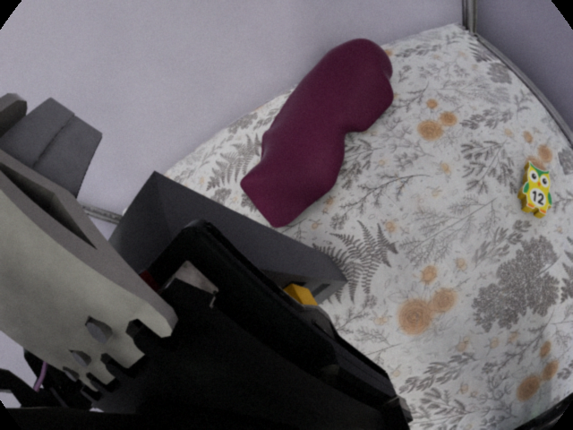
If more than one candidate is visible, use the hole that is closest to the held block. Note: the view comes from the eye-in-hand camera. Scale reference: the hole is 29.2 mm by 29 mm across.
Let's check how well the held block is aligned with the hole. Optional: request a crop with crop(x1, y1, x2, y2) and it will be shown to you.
crop(230, 260, 330, 360)
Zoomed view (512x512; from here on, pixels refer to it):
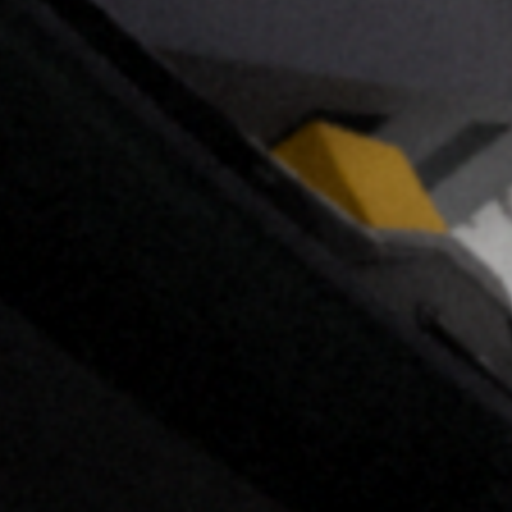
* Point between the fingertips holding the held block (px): (331, 286)
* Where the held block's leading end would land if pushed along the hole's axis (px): (278, 160)
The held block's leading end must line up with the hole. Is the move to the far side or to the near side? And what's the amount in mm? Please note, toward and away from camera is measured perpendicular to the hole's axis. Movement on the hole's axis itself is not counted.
Unclear from this view: somewhere between 4.0 mm to the far side and 16.0 mm to the far side. I'd look again from closer, or from another side.
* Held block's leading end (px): (292, 181)
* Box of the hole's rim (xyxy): [162, 108, 393, 225]
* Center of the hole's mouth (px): (283, 169)
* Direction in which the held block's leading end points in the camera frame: [-0.42, -0.64, 0.64]
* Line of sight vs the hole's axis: 75 deg
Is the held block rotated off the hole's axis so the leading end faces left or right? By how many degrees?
Right, 4 deg
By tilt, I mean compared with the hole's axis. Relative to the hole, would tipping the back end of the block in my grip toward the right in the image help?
Yes
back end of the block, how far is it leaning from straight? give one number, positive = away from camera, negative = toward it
-9°
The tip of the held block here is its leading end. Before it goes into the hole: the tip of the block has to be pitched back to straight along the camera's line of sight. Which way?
Toward the lens
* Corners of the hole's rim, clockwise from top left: (162, 225), (313, 108), (393, 115), (259, 219)
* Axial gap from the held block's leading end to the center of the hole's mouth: 3.8 mm
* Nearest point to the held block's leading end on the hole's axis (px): (296, 190)
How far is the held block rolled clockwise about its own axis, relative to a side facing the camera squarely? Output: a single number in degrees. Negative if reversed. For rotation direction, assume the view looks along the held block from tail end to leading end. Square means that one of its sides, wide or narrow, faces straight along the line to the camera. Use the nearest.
-24
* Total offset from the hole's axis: 6.1 mm
